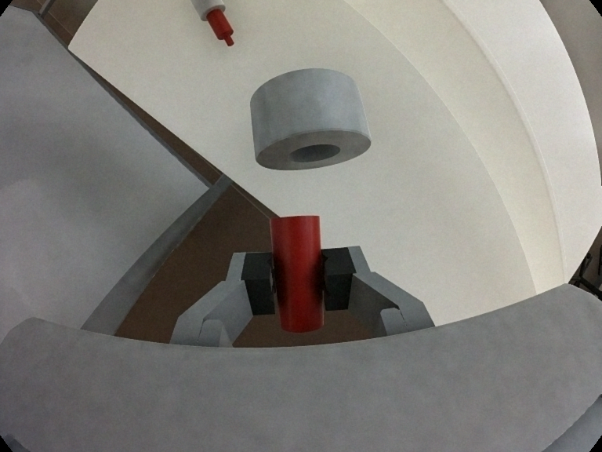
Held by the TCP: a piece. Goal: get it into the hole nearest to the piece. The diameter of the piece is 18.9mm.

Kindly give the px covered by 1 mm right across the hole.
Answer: 2.5
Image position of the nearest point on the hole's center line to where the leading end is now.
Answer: (323, 214)
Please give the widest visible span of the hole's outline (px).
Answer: 53
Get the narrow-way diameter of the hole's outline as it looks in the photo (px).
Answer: 16
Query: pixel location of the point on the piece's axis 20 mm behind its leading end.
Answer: (298, 270)
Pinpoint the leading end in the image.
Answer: (294, 218)
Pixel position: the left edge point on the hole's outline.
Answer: (287, 158)
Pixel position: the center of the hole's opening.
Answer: (314, 154)
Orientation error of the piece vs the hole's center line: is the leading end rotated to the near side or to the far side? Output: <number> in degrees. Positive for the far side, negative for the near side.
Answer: 0.3
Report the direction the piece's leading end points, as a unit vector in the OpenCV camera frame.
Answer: [-0.07, -1.00, 0.04]
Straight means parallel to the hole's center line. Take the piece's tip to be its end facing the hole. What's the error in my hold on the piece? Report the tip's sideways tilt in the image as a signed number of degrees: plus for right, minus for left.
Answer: 4.3°
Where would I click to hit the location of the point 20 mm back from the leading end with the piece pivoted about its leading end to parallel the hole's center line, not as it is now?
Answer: (302, 270)
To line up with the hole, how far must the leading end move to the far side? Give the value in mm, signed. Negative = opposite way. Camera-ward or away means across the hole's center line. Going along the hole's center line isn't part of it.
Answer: 1
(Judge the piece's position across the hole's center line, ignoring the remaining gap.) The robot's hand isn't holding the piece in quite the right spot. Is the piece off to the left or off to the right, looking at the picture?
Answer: It's off to the left.
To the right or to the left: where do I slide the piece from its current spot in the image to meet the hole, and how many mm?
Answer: To the right, 11 mm
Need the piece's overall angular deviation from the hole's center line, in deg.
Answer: 4.3
